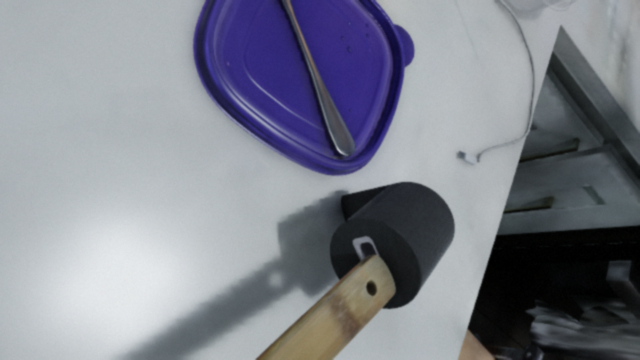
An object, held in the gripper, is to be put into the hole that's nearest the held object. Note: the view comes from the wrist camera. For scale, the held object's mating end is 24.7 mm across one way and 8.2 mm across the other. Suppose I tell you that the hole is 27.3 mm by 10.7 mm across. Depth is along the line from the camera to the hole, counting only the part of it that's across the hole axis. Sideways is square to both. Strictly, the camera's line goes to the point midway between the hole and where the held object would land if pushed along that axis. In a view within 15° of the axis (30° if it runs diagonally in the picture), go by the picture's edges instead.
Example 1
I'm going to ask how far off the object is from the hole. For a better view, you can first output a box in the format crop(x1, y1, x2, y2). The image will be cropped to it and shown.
crop(280, 170, 470, 360)
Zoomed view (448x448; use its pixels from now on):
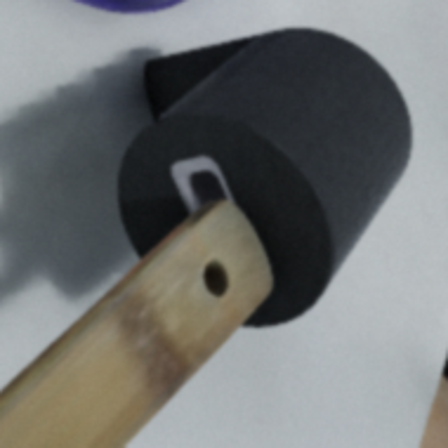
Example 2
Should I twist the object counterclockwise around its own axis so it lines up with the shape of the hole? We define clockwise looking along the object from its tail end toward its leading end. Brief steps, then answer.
Across its leading end, its midline runs from (230,204) to (264,269)
Matched to the hole, that would run from (232,203) to (262,269)
So it's rolled about 5° counterclockwise
So: no
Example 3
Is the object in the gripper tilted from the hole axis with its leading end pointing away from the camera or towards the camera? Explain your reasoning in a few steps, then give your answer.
If it were straight, the object would be seen about 40° from end-on
It's seen about 46° from end-on
Its tail end leans 46 - 40 = 6° away from the camera, so its leading end points towards the camera
So: towards
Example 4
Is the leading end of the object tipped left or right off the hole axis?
right
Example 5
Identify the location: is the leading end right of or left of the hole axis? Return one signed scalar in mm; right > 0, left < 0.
7.0
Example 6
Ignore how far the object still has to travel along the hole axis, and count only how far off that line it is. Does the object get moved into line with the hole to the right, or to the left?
left
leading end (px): (247,236)
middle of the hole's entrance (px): (218,223)
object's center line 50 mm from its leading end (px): (118,362)
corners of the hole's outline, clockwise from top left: (177,176), (213,167), (260,271), (223,277)
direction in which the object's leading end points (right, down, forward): [0.62, -0.35, 0.70]
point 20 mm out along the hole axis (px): (179,266)
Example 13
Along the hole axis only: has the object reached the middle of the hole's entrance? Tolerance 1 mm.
yes
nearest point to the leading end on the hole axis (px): (217,224)
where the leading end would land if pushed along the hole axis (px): (248,235)
